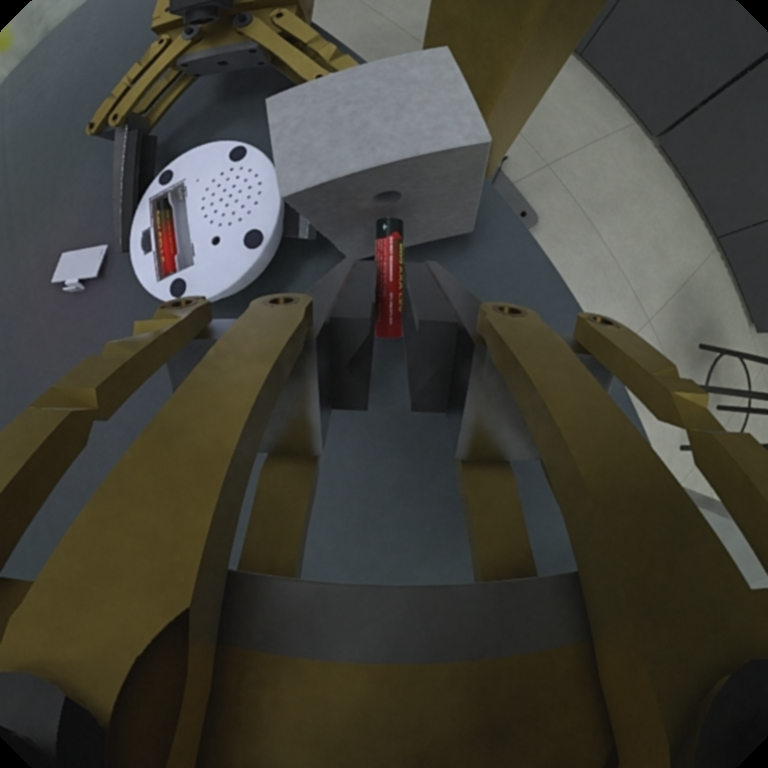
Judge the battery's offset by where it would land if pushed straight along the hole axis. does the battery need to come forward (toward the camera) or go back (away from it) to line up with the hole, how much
forward, 8.1 mm
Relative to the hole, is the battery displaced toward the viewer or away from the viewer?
Away from the viewer
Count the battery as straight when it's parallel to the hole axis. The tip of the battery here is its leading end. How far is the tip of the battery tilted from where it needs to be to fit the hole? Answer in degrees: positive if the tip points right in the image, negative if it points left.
+14°
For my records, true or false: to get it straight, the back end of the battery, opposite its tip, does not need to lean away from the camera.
True
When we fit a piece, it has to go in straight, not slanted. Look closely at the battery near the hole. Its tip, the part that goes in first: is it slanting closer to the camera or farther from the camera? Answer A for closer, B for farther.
A
